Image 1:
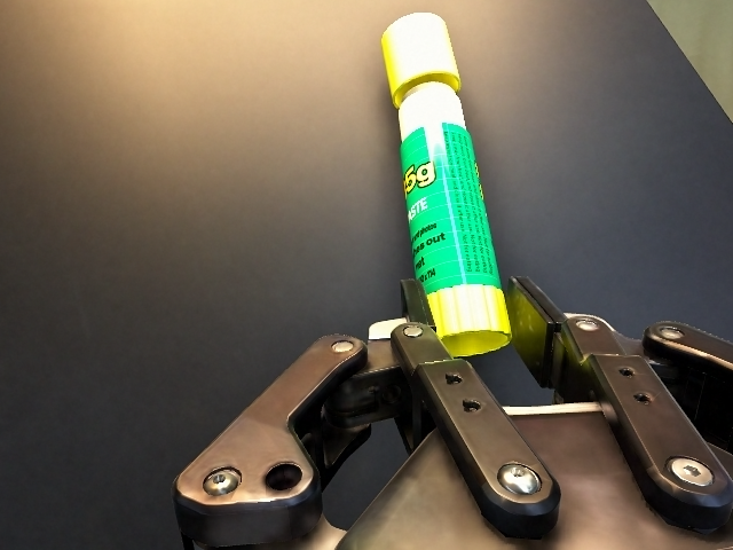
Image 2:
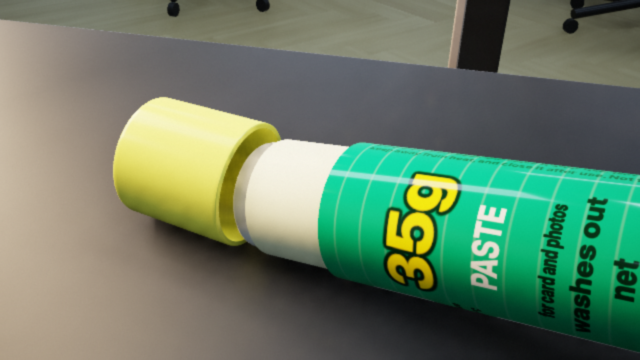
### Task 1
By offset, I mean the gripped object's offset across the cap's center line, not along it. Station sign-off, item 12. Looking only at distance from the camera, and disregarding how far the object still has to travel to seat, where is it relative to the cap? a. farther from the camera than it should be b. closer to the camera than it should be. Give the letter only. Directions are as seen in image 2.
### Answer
a

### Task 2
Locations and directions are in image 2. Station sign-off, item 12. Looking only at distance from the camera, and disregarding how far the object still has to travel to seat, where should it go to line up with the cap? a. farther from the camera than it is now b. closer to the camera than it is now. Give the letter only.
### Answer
b

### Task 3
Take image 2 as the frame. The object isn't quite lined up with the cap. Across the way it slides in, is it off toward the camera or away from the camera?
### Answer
away

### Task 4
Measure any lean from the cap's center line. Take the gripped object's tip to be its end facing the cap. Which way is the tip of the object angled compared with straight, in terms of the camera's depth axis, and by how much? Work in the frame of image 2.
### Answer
Away from the camera, 11°

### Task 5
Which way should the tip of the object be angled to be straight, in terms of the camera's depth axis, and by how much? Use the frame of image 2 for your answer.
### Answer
Toward the camera, 11°

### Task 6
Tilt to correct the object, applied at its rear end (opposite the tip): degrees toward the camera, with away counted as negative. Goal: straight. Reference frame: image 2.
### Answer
-11°

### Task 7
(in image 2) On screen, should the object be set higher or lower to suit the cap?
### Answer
higher

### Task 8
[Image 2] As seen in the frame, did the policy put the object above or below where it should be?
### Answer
Below

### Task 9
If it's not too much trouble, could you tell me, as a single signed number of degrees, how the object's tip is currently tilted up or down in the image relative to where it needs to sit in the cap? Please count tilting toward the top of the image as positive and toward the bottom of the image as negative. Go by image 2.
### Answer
-6°
